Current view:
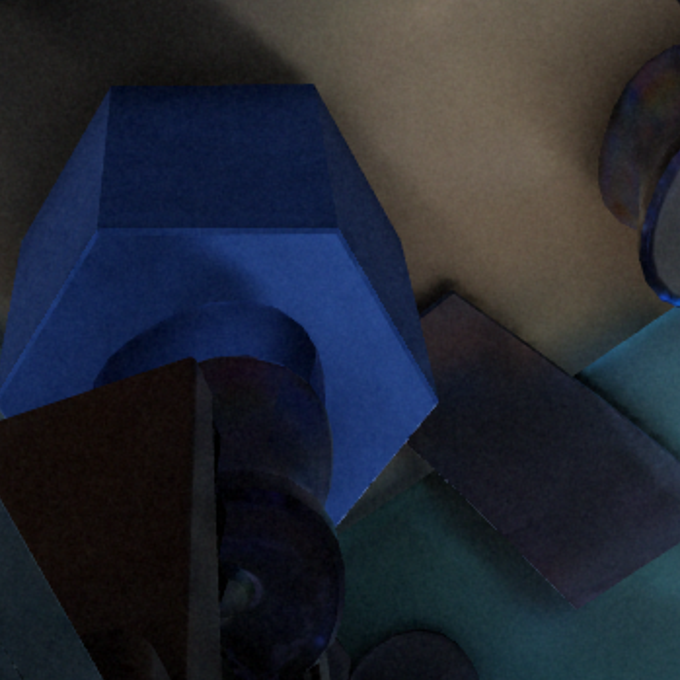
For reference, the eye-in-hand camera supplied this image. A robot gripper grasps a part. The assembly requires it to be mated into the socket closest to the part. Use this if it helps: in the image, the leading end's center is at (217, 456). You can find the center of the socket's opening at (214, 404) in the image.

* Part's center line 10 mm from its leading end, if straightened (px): (219, 519)

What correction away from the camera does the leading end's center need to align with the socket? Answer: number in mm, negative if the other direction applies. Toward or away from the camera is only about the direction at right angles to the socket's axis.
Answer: 2.0

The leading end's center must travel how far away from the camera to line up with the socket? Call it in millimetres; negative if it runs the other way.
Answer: 2.0
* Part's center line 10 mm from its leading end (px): (218, 520)
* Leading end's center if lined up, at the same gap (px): (216, 472)

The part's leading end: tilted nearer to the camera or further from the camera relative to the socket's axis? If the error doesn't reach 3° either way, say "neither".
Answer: neither
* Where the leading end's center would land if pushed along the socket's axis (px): (215, 388)
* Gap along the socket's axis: 11.8 mm
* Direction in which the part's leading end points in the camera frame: [0.04, -0.60, 0.80]
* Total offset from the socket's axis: 2.0 mm
